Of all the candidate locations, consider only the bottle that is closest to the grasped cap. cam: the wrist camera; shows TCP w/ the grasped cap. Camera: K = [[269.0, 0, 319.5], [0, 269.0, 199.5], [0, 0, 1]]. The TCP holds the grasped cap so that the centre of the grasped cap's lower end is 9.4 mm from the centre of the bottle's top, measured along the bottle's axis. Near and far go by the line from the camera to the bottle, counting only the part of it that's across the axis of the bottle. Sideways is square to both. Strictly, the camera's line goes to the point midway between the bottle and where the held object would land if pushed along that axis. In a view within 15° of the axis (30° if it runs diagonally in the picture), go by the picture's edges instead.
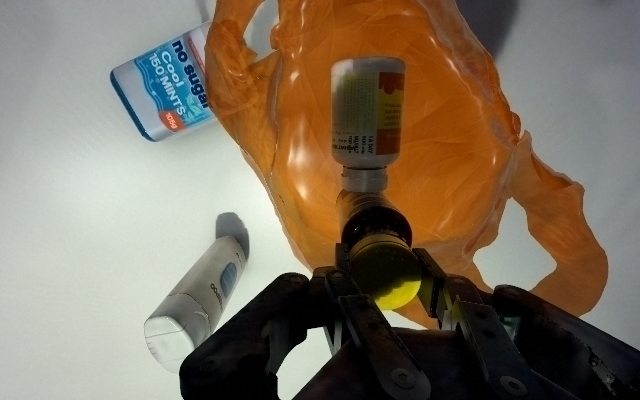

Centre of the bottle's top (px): (384, 258)
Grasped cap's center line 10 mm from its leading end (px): (383, 274)
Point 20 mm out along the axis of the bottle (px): (392, 276)
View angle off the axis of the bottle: 32.1°
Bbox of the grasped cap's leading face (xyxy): [345, 234, 414, 295]
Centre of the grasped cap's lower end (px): (379, 265)
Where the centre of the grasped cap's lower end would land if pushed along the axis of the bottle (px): (376, 257)
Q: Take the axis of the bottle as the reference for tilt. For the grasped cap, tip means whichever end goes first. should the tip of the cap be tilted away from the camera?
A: no
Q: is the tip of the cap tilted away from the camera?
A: yes
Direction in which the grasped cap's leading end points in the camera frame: [0.03, -0.25, 0.97]
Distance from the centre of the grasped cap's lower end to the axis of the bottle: 4.9 mm
